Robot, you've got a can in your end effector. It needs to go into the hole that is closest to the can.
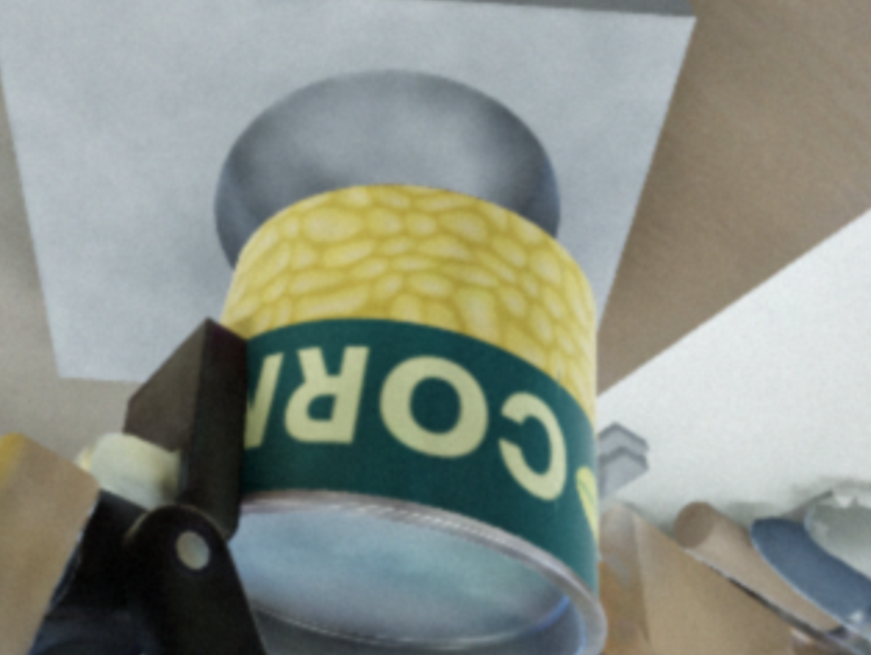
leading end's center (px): [410, 313]
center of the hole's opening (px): [386, 223]
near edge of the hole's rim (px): [383, 69]
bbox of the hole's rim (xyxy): [214, 70, 560, 344]
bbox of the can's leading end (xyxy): [236, 182, 595, 413]
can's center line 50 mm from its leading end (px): [371, 578]
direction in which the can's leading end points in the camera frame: [0.16, -0.76, 0.63]
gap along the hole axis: 25.3 mm
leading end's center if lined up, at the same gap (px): [385, 310]
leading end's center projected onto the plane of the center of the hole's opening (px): [409, 225]

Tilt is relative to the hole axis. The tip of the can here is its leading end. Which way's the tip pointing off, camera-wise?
Toward the camera.

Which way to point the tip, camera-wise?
Away from the camera.
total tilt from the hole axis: 11°
